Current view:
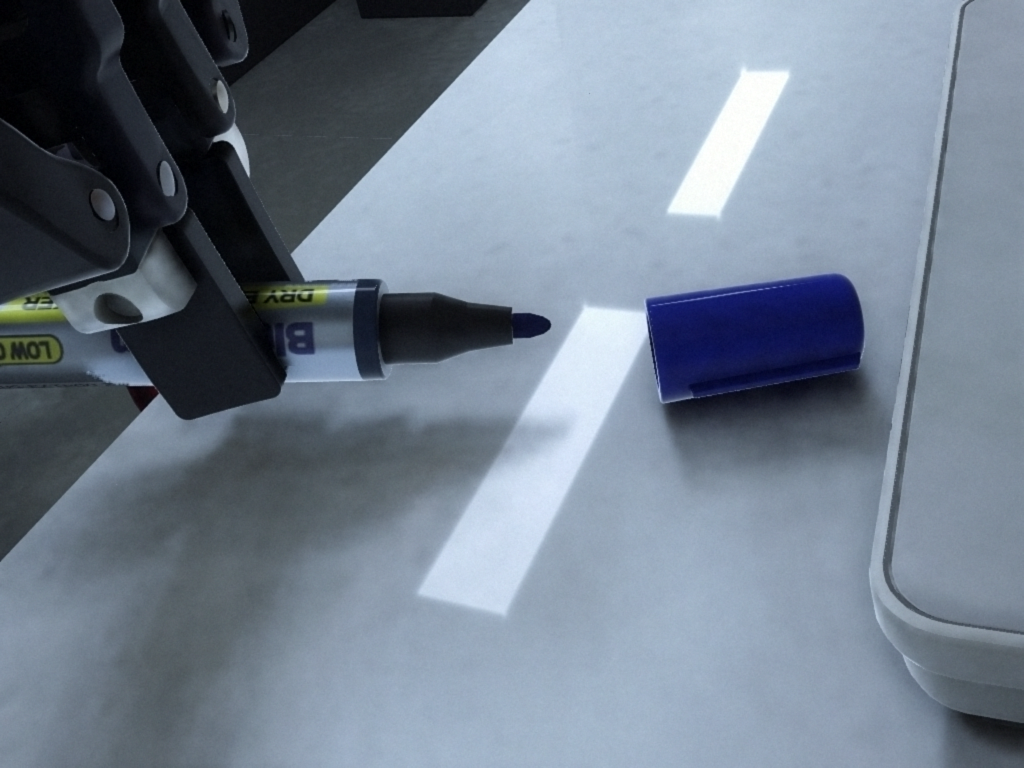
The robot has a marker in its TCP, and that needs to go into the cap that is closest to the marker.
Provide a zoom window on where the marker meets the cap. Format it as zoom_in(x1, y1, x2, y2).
zoom_in(300, 80, 670, 450)
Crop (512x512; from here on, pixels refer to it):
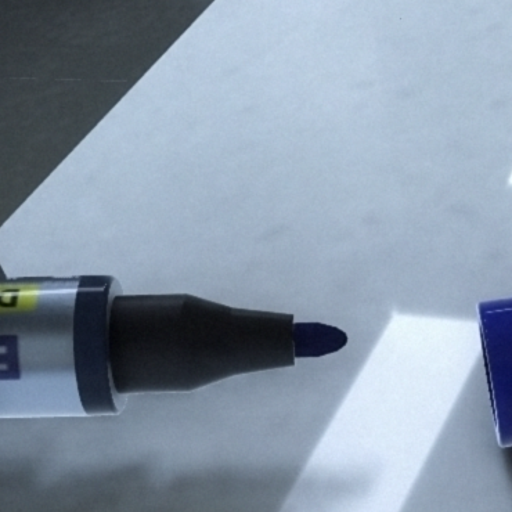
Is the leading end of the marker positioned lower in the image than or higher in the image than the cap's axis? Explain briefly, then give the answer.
Leading end at (348, 338), cap at (488, 375)
Gap along the axis ≈ 16.9 mm
Pushed straight in, it lands at (477, 317)
Its miss has a component of 58.7 px toward the top of the picture
Scale that way ≈ 7.83 px/mm
Offset = 58.7 / 7.83 = 7.5 mm
Answer: higher
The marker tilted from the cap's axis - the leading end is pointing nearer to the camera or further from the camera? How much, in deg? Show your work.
If it were straight, the marker would be seen about 93° from end-on
It's seen about 92° from end-on
Its tail end leans 93 - 92 = 1° nearer to the camera, so its leading end points further from the camera
Answer: further, 1°
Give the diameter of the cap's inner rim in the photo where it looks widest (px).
107 px
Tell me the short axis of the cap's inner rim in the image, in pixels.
4 px
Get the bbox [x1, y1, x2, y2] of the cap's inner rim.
[479, 321, 496, 427]
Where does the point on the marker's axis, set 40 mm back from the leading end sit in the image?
(46, 346)
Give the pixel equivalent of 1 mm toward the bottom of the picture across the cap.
7.9
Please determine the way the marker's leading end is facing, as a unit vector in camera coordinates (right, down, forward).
[1.00, -0.02, -0.07]
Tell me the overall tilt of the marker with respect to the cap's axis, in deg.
8°
